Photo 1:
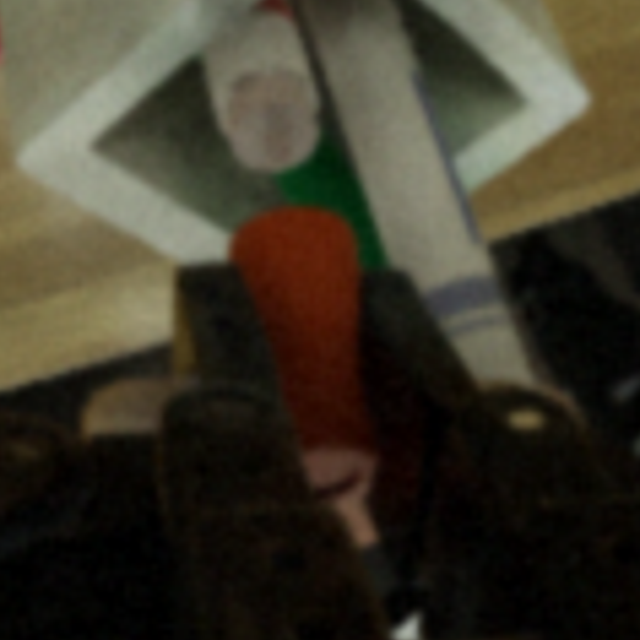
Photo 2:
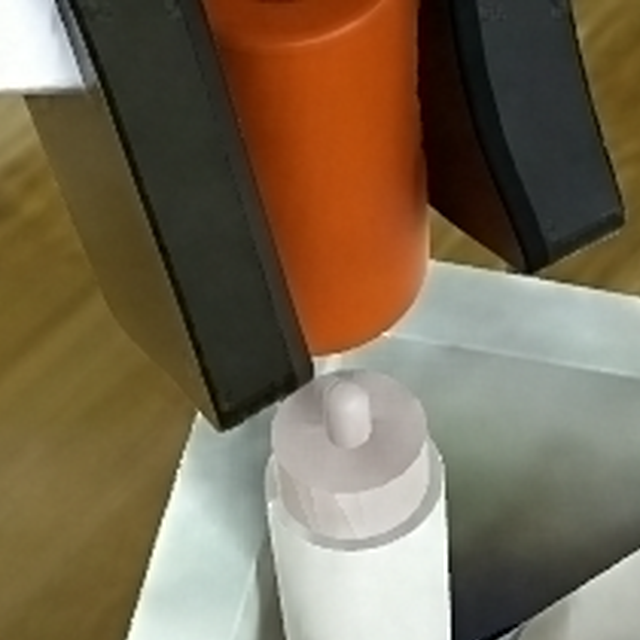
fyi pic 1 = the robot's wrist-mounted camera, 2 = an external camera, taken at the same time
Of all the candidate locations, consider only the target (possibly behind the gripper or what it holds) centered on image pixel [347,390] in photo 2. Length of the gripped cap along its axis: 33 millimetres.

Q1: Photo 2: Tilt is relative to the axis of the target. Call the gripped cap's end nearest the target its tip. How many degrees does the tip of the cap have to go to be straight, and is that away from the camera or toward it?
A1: 4°, toward the camera
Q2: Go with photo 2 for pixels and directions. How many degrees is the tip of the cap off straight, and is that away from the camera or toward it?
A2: 4°, away from the camera
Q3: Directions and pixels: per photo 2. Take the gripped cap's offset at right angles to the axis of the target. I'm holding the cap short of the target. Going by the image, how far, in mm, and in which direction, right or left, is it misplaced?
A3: 3.3 mm, left
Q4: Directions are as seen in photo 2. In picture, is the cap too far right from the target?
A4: No
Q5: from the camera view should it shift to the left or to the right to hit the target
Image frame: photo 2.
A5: to the right
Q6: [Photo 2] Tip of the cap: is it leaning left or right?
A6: Right.
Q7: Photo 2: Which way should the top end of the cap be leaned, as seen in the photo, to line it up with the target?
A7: Right
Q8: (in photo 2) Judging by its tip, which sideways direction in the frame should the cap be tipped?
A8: Left
